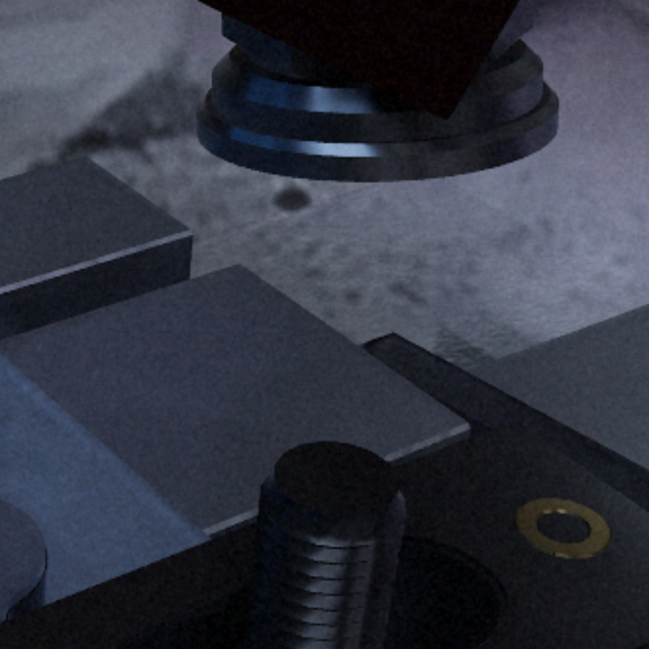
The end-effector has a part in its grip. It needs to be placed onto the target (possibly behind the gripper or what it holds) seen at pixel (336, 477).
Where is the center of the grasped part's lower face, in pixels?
(374, 125)

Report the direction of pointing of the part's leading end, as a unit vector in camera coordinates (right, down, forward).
[0.06, 0.90, 0.43]

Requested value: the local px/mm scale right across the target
10.1

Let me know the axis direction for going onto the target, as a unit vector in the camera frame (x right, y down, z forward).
[-0.03, 0.82, 0.57]

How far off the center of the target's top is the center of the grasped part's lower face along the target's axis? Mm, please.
36.6 mm

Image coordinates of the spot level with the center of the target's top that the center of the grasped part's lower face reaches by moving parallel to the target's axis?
(328, 454)

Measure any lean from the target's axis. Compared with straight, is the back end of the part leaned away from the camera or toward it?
Away from the camera

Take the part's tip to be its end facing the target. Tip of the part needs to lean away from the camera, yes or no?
Yes

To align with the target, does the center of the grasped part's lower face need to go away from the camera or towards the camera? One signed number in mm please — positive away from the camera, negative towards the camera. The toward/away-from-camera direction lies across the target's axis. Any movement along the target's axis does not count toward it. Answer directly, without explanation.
-3.8

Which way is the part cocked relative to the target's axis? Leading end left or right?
Right

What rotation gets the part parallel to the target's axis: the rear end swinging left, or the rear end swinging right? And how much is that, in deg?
7° right
